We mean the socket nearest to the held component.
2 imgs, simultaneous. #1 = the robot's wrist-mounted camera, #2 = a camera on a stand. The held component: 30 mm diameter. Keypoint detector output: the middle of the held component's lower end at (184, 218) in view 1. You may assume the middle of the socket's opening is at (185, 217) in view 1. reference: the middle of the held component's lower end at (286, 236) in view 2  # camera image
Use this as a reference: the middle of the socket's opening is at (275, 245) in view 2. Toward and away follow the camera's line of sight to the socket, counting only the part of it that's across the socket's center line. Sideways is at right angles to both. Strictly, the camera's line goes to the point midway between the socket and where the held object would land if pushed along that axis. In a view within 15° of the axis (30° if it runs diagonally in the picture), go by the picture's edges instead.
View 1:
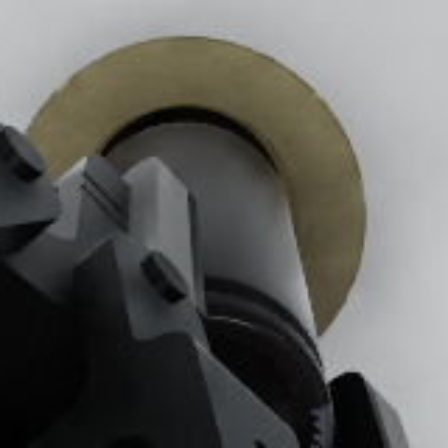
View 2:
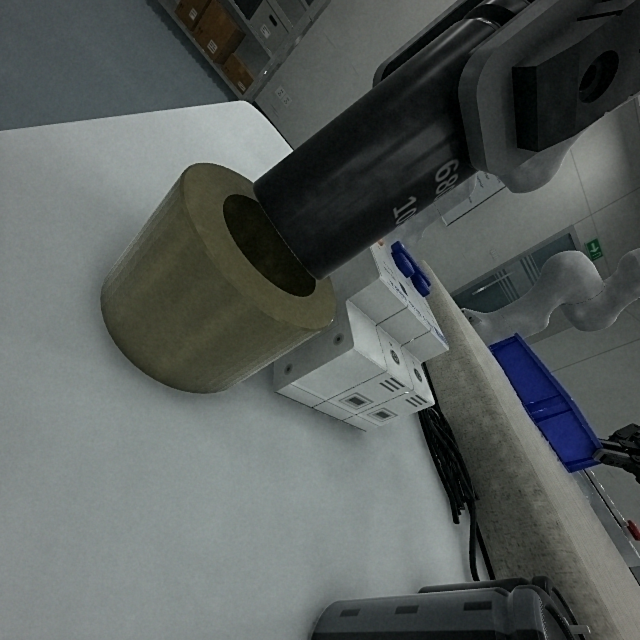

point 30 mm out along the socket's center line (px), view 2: (364, 165)
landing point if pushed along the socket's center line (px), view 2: (275, 246)
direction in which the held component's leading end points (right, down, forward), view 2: [-0.82, 0.55, 0.15]

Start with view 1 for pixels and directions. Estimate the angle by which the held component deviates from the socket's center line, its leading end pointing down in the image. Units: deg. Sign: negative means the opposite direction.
-18
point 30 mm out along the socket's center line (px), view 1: (187, 230)
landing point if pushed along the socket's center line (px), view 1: (184, 217)
